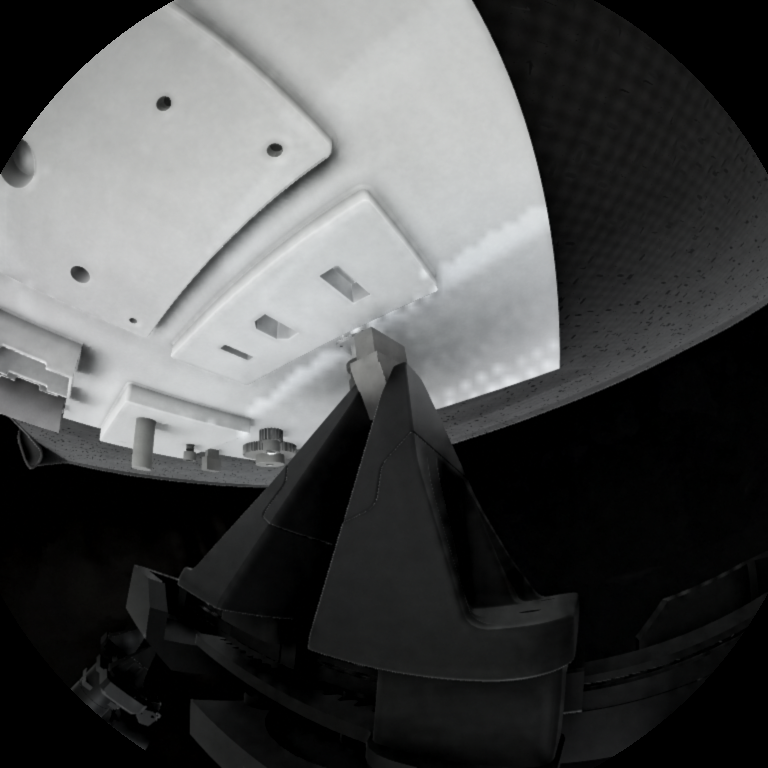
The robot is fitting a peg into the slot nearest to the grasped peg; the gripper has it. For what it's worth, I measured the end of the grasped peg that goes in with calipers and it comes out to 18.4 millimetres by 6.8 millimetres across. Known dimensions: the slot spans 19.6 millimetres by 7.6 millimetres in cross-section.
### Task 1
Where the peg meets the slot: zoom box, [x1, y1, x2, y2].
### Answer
[290, 240, 450, 400]
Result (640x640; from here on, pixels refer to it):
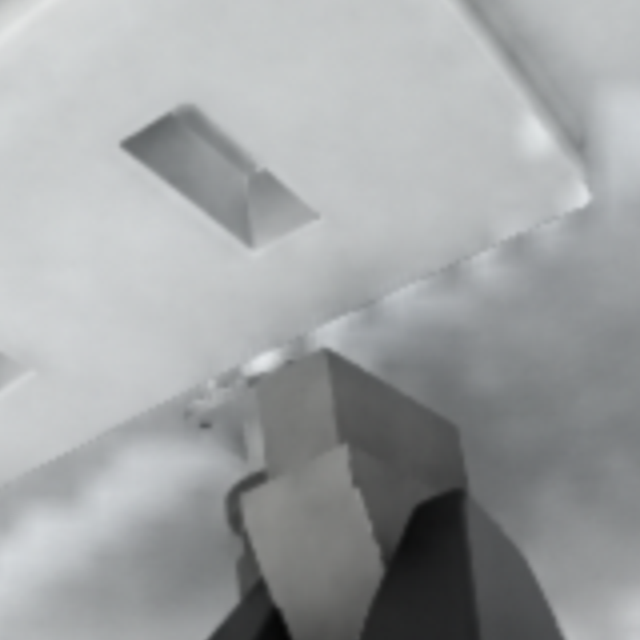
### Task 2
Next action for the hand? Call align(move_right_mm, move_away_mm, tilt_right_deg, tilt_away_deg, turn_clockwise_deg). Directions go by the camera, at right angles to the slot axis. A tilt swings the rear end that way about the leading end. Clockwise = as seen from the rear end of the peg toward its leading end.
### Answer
align(-9.2, -4.5, 0, -1, 5)
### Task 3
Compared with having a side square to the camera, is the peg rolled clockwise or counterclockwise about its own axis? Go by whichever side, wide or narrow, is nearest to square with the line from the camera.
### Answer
Counterclockwise
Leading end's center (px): (362, 405)
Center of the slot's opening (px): (223, 183)
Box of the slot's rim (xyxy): [116, 101, 321, 254]
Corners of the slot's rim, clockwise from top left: (116, 145), (188, 101), (321, 219), (254, 254)
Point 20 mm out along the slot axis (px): (240, 371)
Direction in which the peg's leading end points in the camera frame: [-0.14, -0.92, 0.38]
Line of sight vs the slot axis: 47°
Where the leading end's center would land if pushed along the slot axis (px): (331, 204)
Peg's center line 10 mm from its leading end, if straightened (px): (378, 515)
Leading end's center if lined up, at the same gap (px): (241, 389)
